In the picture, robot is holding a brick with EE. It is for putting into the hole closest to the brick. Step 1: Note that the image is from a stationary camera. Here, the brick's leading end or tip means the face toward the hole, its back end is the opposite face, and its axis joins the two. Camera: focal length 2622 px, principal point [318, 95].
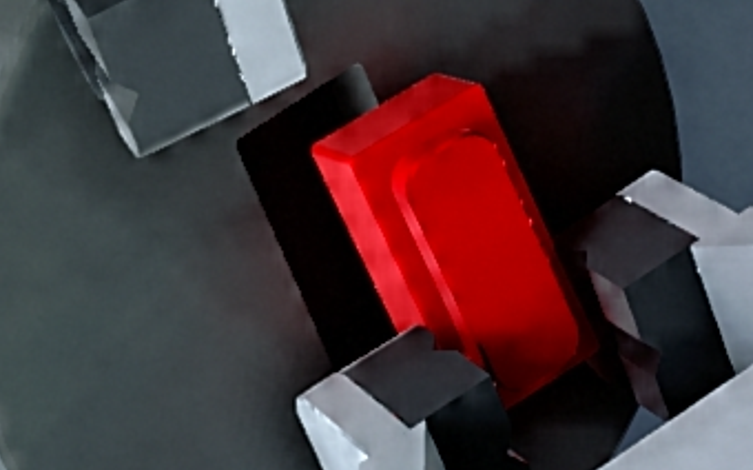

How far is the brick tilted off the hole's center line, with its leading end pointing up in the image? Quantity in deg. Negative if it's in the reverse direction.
4
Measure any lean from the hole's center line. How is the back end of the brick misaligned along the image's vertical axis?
Tilted down
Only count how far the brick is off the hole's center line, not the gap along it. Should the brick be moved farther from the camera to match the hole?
No
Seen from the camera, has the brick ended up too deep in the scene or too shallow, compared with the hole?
Too deep
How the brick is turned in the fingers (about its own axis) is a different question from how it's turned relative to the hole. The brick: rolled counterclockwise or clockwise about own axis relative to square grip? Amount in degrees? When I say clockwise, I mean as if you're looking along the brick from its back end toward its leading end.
clockwise, 1°
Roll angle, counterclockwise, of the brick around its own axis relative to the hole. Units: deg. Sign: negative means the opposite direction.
1
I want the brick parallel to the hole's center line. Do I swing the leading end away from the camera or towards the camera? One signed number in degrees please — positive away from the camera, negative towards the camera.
-10
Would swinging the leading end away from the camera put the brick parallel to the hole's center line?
no
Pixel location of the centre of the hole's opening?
[356, 237]
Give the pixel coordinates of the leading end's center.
[436, 241]
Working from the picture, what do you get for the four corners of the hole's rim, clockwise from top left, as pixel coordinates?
[234, 141], [360, 60], [471, 327], [353, 412]
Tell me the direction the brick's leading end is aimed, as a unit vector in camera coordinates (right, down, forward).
[-0.38, -0.10, 0.92]
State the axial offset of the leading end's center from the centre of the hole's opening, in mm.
2.7 mm
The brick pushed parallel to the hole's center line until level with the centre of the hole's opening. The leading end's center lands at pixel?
[421, 238]
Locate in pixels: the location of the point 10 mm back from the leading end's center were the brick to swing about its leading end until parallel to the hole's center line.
[494, 254]
